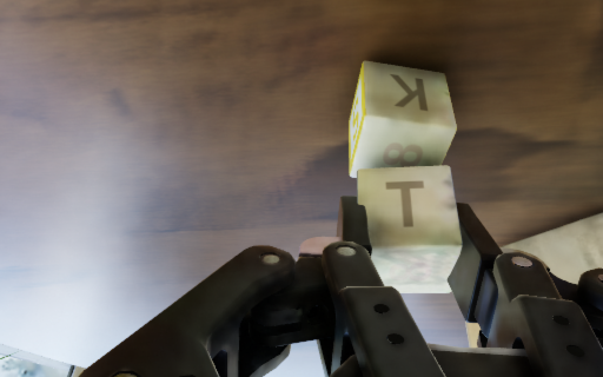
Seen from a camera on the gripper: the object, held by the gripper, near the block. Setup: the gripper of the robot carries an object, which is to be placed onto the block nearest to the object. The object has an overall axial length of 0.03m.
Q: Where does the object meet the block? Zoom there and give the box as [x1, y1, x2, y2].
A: [260, 90, 520, 350]
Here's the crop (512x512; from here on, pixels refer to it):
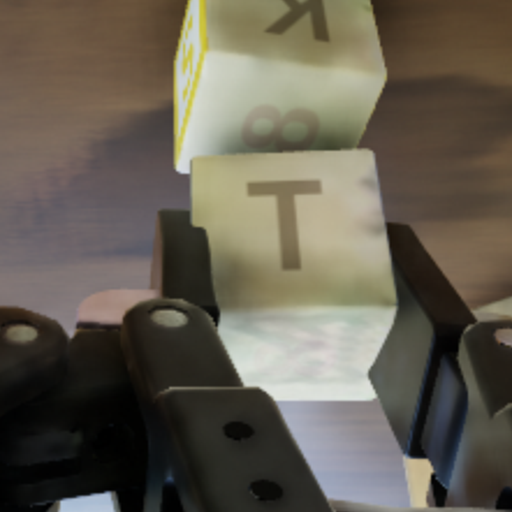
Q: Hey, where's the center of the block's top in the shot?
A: (275, 128)
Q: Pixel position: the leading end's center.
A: (277, 205)
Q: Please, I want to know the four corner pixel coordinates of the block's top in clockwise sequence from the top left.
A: (205, 49), (391, 74), (336, 198), (172, 177)
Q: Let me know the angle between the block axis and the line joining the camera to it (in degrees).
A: 44.2 degrees
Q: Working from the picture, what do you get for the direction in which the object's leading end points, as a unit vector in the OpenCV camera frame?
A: [0.05, -0.78, 0.62]
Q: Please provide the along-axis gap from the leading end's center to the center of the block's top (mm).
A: 3 mm
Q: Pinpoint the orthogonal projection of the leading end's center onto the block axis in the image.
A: (276, 140)
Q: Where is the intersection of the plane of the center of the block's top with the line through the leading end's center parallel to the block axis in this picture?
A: (276, 194)
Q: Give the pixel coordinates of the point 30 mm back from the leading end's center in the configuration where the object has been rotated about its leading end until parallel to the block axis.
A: (288, 349)
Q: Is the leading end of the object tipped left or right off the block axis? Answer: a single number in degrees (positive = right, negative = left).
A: -0.5
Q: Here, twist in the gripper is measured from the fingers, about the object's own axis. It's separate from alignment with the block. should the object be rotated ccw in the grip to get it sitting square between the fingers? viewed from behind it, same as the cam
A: no
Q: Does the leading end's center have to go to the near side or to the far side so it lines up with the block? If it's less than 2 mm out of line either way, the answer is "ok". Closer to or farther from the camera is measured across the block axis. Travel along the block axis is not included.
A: near side
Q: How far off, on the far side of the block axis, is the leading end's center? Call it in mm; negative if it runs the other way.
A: 16
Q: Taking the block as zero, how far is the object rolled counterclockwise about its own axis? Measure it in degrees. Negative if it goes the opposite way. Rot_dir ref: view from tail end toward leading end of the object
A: 12.5
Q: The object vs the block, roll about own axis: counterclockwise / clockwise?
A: counterclockwise
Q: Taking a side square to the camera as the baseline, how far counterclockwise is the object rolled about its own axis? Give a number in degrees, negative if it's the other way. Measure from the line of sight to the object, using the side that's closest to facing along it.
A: -4.8
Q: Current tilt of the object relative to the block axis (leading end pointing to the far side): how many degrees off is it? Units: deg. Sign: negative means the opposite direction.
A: -3.9
